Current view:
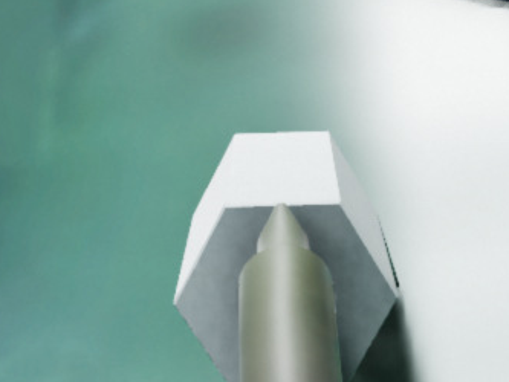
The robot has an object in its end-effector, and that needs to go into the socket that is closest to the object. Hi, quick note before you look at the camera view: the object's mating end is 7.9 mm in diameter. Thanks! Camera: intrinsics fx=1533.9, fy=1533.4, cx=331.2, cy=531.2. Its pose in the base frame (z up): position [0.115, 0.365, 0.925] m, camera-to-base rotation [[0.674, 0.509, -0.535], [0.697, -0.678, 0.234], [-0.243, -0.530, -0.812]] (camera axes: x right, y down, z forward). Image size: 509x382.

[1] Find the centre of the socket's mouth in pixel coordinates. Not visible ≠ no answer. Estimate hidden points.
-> (286, 301)
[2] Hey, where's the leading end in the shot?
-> (281, 208)
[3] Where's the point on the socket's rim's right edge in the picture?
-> (337, 301)
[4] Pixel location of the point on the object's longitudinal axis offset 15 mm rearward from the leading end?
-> (286, 305)
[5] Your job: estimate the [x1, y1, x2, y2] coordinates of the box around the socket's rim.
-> [235, 251, 336, 349]
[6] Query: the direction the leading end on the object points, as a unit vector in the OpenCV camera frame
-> [-0.05, -0.69, 0.72]
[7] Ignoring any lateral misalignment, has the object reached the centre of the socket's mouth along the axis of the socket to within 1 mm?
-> yes
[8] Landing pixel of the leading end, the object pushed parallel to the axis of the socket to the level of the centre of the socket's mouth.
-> (281, 206)
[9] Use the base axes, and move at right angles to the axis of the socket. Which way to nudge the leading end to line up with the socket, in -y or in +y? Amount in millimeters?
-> -y, 4.4 mm
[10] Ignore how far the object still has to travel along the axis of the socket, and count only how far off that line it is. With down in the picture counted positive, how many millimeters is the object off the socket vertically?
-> -8.9 mm
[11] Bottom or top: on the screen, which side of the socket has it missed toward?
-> top
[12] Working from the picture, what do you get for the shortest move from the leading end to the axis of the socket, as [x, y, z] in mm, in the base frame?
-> [2.4, -4.4, -7.4]
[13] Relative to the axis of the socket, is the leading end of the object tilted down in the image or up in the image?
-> up
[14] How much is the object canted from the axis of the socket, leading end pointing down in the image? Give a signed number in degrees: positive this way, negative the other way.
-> -20
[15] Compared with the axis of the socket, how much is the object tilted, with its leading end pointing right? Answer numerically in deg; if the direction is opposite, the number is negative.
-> -1
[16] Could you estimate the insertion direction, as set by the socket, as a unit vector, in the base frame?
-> [-0.72, 0.47, -0.51]
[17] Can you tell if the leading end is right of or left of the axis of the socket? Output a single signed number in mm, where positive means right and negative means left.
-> -0.3
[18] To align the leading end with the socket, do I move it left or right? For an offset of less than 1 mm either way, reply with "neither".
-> neither
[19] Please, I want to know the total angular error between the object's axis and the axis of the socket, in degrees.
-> 20°
